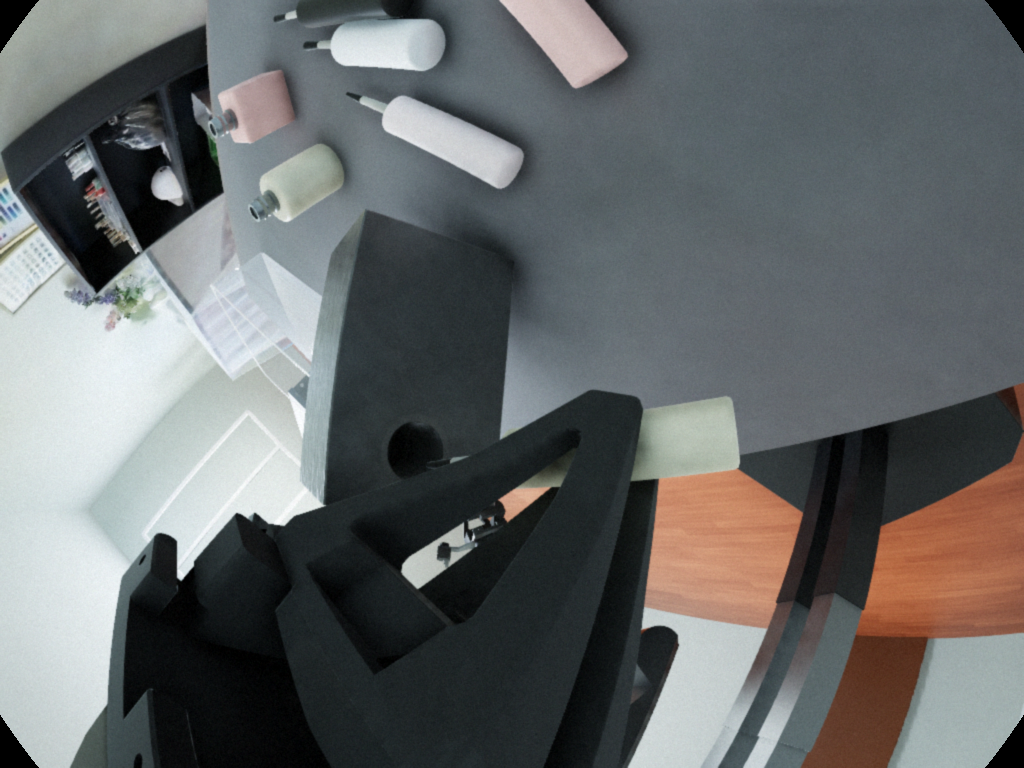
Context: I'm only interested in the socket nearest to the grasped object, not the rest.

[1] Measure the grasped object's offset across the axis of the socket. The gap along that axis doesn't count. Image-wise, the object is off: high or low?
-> Low

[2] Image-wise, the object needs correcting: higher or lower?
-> Higher

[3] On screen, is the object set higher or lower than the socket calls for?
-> lower

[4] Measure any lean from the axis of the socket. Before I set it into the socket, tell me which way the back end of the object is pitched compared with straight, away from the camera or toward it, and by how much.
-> Away from the camera by 19°

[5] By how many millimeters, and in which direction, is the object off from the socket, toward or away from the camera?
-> 3 mm toward the camera

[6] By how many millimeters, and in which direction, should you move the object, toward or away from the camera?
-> 3 mm away from the camera

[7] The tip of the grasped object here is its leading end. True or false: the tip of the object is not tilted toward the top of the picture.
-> True

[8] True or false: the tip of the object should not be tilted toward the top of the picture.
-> False

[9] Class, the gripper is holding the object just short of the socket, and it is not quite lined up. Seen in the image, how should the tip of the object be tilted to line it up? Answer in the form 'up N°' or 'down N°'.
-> up 12°
